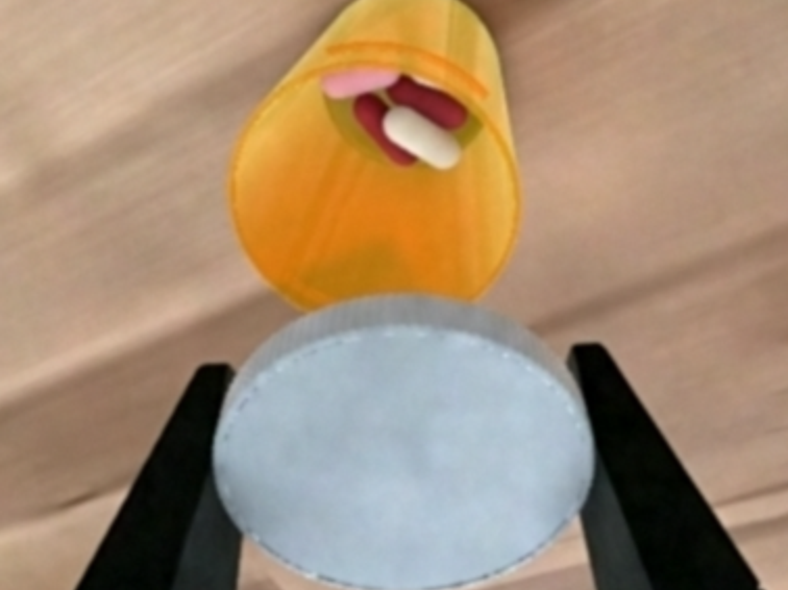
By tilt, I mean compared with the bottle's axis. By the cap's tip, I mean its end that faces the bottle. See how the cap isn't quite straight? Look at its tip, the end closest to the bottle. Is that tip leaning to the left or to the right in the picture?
Left

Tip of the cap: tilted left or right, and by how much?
Left by 5.3°

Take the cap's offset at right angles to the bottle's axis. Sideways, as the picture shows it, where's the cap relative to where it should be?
Too far right

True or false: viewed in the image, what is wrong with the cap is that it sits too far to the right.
True

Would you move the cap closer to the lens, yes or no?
Yes

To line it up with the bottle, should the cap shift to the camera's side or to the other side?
the camera's side
